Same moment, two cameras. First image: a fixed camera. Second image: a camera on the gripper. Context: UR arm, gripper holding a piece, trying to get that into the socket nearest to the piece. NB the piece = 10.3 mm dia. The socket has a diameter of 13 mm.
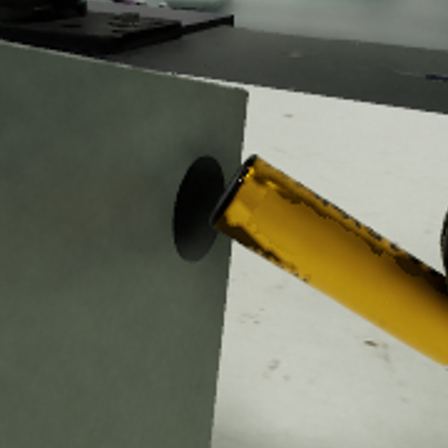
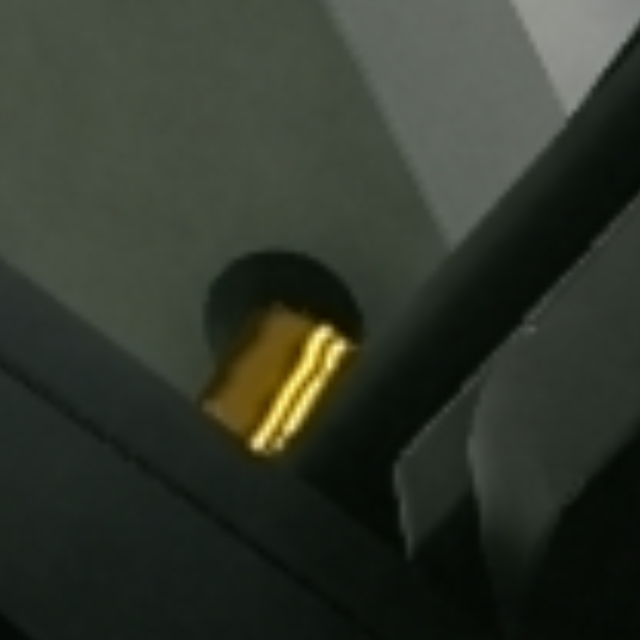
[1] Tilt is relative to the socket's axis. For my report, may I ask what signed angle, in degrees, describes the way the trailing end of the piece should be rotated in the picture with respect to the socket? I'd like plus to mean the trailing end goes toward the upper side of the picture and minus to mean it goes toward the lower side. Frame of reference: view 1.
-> +22°
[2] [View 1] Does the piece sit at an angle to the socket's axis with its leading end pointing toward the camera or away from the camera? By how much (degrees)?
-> toward, 30°
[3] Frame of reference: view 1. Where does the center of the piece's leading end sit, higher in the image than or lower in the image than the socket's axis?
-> higher
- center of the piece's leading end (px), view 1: [229, 187]
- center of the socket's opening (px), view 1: [200, 209]
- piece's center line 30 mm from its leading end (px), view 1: [428, 312]
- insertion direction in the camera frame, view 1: [-0.94, -0.16, 0.30]
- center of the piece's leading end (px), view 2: [311, 347]
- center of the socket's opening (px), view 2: [284, 332]
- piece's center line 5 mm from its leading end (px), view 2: [279, 402]
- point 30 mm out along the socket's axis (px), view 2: [105, 496]
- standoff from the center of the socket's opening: 2.7 mm
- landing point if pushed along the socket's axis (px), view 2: [324, 335]
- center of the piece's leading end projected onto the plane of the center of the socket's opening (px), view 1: [208, 184]
